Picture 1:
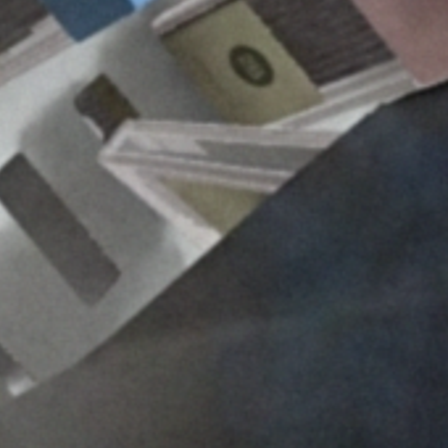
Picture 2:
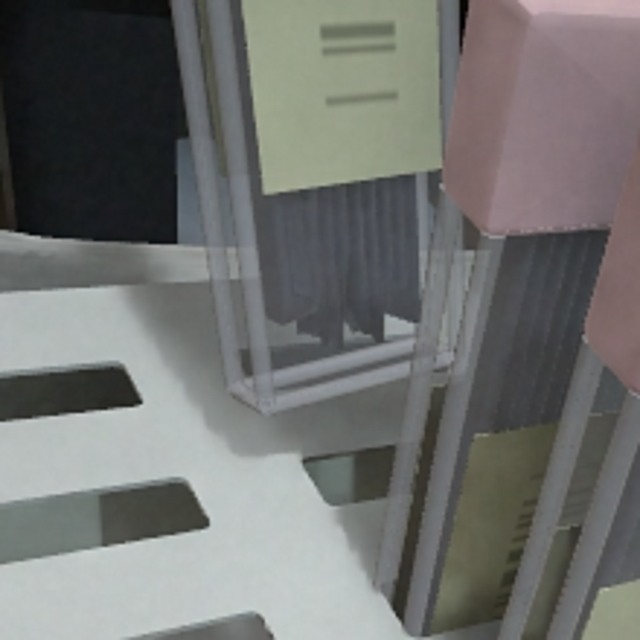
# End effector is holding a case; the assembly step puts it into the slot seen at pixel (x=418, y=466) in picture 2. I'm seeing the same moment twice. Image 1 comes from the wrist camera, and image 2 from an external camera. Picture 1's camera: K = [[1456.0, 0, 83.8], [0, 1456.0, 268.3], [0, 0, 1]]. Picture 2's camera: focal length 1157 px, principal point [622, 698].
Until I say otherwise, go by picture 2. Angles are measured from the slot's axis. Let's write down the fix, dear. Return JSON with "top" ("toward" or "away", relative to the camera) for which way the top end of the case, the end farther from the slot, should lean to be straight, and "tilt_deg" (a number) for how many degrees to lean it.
{"top": "toward", "tilt_deg": 13}
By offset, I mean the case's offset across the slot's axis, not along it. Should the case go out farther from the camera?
No
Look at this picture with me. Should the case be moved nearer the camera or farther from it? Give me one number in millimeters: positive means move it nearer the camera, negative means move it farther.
+0.9 mm
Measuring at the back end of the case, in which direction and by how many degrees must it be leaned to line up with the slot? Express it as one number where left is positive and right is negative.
-11°
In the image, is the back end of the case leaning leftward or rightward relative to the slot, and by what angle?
Leftward, 11°
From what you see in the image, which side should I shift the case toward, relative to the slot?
The right
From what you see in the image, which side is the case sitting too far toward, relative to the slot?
The left
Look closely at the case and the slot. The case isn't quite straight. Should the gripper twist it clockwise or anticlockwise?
clockwise
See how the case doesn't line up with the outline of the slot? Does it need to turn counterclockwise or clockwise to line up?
clockwise
